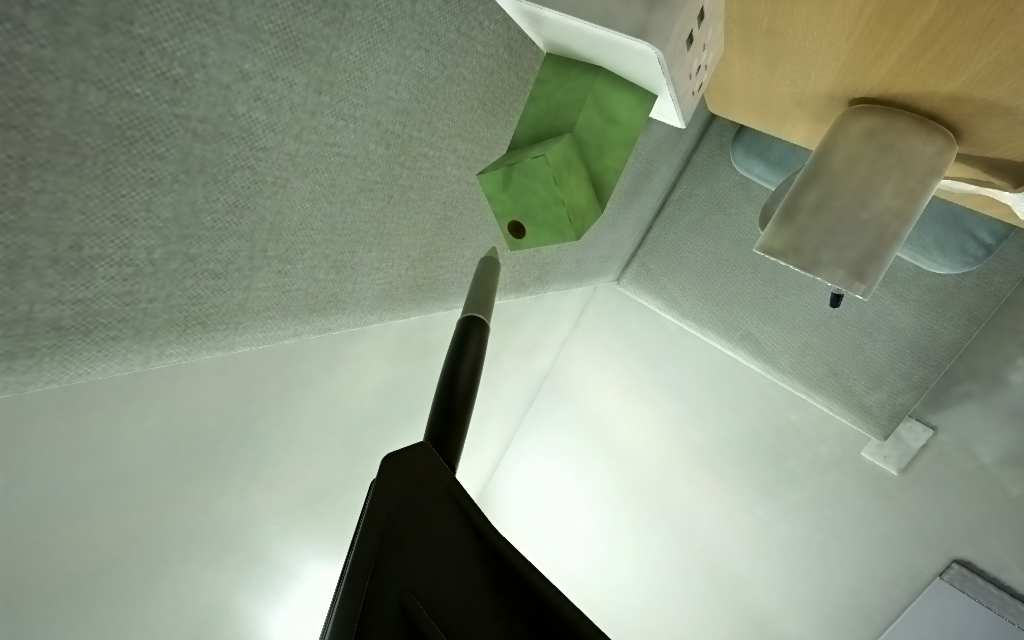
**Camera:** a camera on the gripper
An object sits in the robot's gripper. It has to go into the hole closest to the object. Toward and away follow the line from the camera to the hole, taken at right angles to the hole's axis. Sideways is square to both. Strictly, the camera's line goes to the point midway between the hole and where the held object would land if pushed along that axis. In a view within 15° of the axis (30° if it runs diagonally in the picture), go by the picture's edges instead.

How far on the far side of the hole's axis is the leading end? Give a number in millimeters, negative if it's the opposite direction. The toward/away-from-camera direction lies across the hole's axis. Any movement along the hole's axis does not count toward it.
2.7
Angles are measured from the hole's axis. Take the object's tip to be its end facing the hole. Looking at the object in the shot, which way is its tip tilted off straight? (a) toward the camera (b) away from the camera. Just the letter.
b
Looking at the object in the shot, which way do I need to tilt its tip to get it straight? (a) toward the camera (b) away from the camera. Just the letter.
a
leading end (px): (494, 248)
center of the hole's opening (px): (516, 229)
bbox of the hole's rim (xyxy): [507, 220, 525, 239]
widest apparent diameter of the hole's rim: 21 px
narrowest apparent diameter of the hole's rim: 15 px
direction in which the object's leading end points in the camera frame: [0.08, -0.53, 0.84]
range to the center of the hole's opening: 25.6 cm
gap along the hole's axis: 16.8 mm
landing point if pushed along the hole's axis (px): (512, 231)
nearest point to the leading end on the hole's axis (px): (498, 246)
